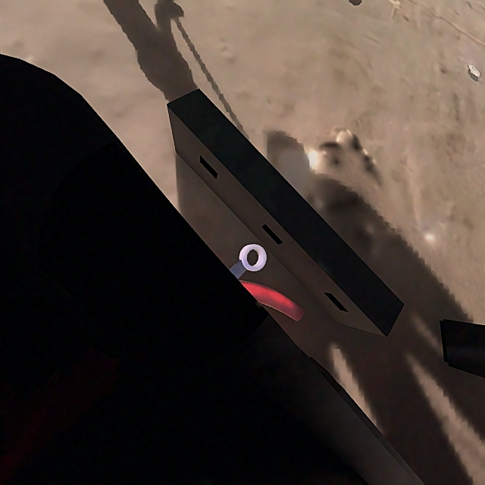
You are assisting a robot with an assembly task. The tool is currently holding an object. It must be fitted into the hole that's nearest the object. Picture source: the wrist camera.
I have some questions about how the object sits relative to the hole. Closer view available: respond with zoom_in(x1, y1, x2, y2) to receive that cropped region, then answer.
zoom_in(210, 190, 310, 290)
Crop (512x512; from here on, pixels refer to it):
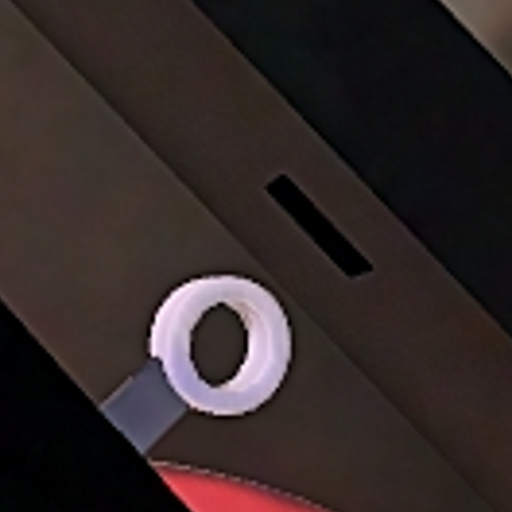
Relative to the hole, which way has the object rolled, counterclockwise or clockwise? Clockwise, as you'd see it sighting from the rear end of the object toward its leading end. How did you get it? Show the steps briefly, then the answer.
Across its leading end, its midline runs from (244, 272) to (287, 325)
Matched to the hole, that would run from (242, 273) to (290, 325)
So it's rolled about 12° clockwise
Answer: clockwise
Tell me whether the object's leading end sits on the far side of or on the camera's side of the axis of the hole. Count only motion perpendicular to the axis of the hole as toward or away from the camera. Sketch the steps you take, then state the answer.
Leading end at (266, 299), hole at (317, 227)
Gap along the axis ≈ 14.4 mm
Pushed straight in, it lands at (333, 230)
Its miss has a component of 8.8 px towards the camera
Scale that way ≈ 3.28 px/mm
Offset = 8.8 / 3.28 = 2.7 mm
Answer: camera's side
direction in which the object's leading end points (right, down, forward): [0.71, -0.66, 0.25]
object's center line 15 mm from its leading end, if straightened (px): (190, 375)
